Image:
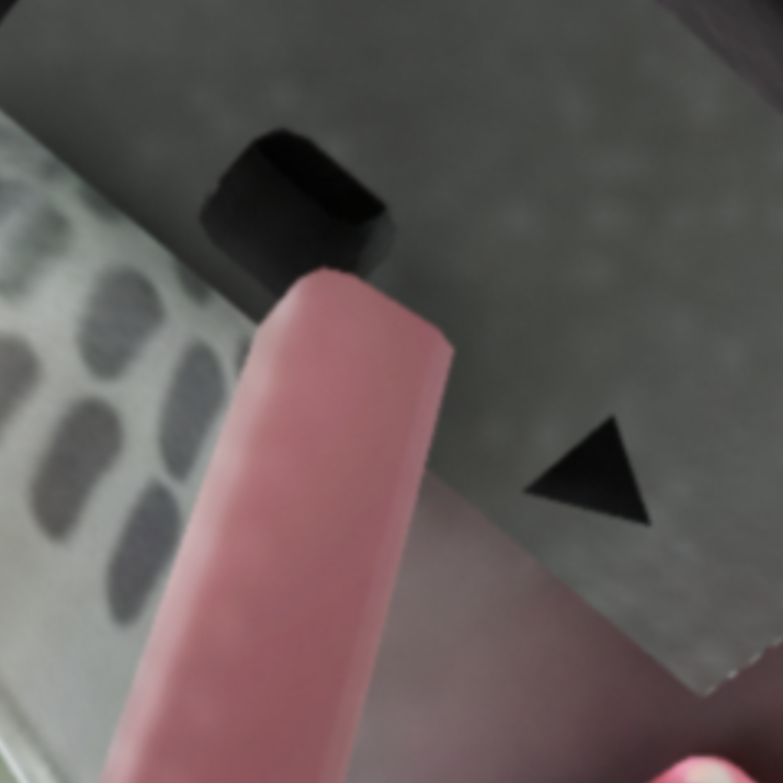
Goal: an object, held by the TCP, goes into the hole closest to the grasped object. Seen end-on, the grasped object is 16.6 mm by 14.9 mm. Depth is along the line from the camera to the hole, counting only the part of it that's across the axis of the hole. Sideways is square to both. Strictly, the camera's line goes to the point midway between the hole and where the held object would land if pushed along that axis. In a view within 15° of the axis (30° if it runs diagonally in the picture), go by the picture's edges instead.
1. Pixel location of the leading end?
(352, 349)
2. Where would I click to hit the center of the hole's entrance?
(296, 223)
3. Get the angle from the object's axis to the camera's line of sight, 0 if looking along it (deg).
41
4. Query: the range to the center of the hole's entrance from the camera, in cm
23.8 cm
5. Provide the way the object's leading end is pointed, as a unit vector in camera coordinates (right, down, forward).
[0.24, -0.70, 0.67]
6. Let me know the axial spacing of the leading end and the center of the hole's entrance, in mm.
29.7
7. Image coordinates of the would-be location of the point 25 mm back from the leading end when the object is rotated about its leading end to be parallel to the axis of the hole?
(288, 493)
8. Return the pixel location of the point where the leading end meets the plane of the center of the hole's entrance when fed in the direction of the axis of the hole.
(414, 211)
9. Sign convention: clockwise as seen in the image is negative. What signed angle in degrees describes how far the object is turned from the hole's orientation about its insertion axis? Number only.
5
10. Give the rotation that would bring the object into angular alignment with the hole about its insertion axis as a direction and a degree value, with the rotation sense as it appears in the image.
clockwise 5 deg
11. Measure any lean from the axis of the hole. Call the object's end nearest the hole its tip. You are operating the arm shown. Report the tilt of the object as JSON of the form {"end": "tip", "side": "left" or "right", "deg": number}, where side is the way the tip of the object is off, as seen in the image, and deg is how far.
{"end": "tip", "side": "left", "deg": 5}
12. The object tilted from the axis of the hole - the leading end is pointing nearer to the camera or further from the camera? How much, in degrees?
9° nearer
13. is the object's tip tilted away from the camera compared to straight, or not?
no
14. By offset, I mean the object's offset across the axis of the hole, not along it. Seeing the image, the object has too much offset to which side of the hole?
The right
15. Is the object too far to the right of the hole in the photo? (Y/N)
Y
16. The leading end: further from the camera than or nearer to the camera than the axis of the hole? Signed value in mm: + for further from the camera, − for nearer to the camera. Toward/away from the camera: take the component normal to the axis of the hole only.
-7.5
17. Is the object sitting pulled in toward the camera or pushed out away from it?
Pulled in toward the camera, 7.5 mm.
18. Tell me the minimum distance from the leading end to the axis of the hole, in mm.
12.9
